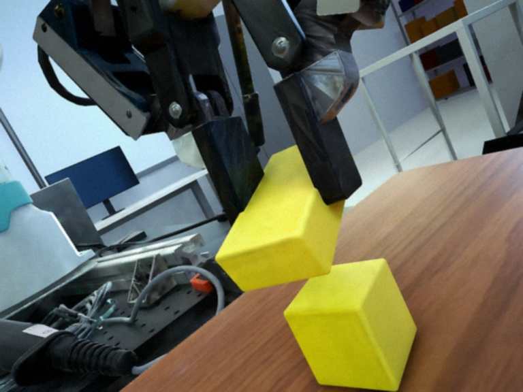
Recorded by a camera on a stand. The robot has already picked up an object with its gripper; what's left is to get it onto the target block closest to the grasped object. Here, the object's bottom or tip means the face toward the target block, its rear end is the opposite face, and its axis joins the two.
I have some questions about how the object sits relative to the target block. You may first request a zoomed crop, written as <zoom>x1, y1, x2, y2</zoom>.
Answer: <zoom>210, 150, 440, 380</zoom>
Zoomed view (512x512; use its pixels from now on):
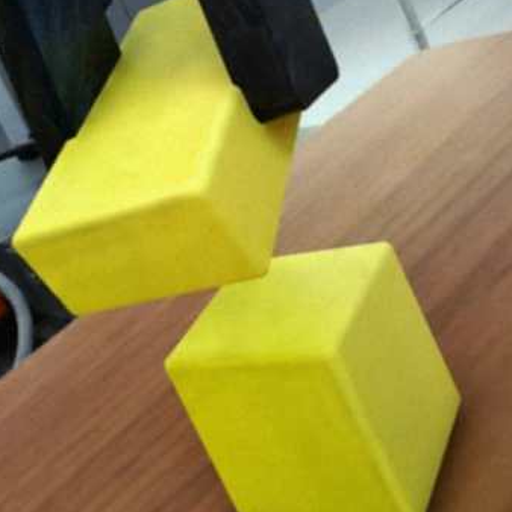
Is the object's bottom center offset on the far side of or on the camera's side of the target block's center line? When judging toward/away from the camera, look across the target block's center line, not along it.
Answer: far side
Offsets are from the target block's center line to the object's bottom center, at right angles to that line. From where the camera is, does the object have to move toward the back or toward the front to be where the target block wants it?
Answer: front
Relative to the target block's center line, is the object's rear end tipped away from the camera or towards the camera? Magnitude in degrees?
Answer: 13° towards
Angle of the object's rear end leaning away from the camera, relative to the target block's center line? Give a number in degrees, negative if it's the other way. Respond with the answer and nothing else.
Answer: -13
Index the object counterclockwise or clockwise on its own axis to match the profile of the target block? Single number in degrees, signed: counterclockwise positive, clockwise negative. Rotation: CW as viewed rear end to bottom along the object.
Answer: -9
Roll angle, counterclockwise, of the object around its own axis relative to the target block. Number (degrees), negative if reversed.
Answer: 9
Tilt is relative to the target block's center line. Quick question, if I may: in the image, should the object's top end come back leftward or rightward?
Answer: It should come back 6° rightward.
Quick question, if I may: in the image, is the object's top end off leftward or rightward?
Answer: It is off 6° leftward.
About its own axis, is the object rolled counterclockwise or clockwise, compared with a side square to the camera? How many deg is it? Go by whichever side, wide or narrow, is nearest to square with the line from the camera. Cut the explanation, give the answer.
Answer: 30° clockwise
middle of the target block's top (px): (276, 299)
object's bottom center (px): (214, 151)
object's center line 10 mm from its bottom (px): (181, 99)
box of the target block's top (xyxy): [155, 235, 394, 364]
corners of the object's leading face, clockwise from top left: (179, 73), (323, 19), (271, 280), (72, 321)
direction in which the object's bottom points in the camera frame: [0.52, 0.77, 0.37]
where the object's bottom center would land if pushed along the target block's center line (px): (279, 288)
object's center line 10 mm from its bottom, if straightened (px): (186, 92)
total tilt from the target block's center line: 14°
